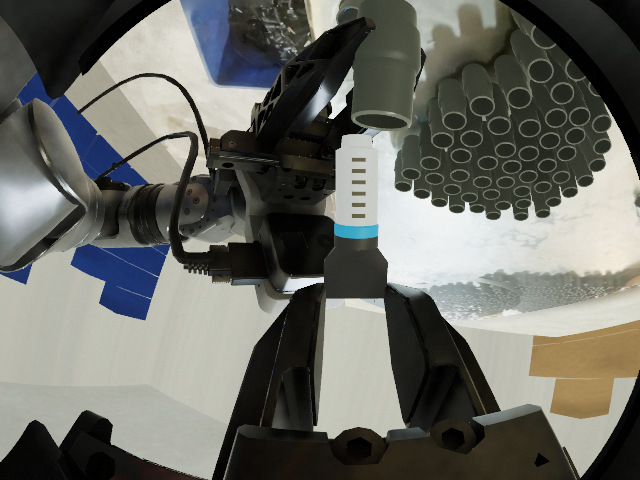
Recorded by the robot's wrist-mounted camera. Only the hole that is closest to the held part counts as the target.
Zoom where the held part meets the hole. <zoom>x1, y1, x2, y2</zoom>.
<zoom>250, 90, 470, 310</zoom>
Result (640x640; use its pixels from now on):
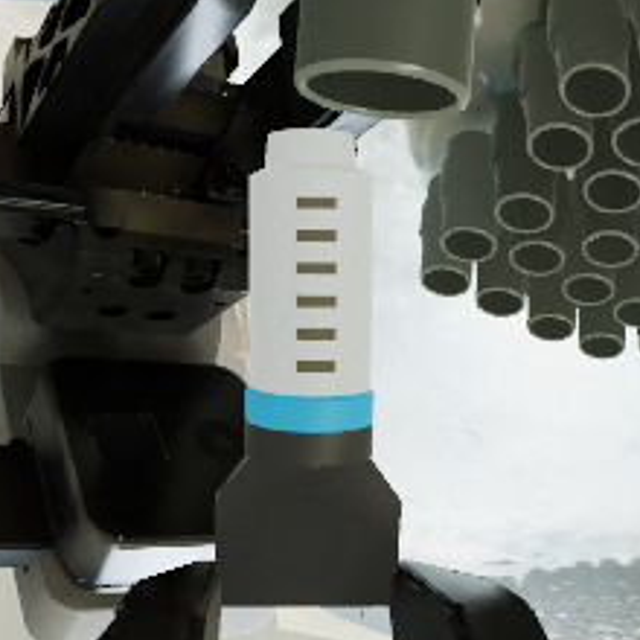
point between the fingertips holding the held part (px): (304, 576)
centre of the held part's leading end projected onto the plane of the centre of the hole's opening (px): (315, 89)
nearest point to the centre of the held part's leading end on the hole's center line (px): (377, 142)
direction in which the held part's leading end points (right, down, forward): [-0.01, -0.98, -0.22]
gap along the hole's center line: 0.58 cm
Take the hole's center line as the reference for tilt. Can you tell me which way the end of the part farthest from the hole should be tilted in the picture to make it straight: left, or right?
Left
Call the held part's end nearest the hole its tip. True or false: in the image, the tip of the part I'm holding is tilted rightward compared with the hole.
False
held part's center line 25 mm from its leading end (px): (311, 344)
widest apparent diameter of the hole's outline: 156 px
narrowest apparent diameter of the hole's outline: 44 px
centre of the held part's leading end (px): (310, 135)
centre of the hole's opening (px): (381, 96)
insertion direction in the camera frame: [0.10, -0.98, -0.15]
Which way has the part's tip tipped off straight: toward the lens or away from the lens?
Toward the lens, by 5°.
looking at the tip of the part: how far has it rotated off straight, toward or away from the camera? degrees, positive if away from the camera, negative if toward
-5°
